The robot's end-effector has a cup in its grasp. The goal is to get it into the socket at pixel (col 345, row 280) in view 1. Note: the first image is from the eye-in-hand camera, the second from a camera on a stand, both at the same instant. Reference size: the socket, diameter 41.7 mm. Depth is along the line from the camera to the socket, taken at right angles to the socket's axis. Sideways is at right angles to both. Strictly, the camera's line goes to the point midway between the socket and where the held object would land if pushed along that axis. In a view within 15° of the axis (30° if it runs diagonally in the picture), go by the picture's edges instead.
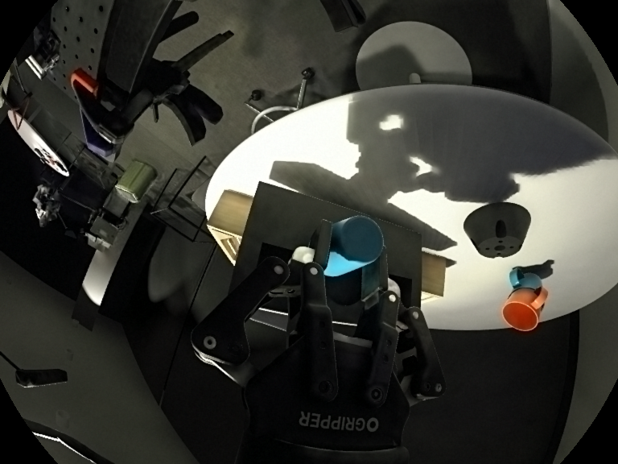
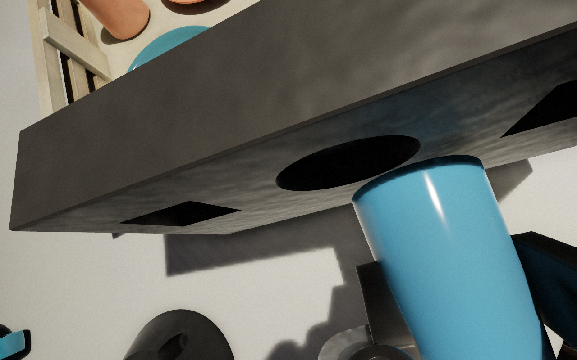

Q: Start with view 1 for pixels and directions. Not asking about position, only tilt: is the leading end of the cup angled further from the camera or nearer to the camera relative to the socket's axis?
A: further

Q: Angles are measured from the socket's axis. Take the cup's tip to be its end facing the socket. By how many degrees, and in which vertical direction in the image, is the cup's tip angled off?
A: 5.3° up

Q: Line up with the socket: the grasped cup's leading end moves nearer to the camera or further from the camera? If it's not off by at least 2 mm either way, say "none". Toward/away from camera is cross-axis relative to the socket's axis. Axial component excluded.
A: further

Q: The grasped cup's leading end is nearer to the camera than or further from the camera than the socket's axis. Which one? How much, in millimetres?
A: 3.0 mm nearer
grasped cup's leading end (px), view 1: (332, 251)
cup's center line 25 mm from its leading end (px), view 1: (344, 246)
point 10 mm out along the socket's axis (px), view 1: (351, 278)
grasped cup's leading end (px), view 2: (411, 185)
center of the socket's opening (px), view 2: (345, 169)
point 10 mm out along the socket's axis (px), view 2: (353, 201)
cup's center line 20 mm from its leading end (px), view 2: (434, 244)
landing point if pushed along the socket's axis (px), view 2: (405, 168)
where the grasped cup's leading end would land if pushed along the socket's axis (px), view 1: (329, 253)

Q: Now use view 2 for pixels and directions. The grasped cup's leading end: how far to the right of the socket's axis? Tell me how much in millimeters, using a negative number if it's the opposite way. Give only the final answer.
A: 17.4

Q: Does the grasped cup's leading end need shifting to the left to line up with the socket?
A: yes
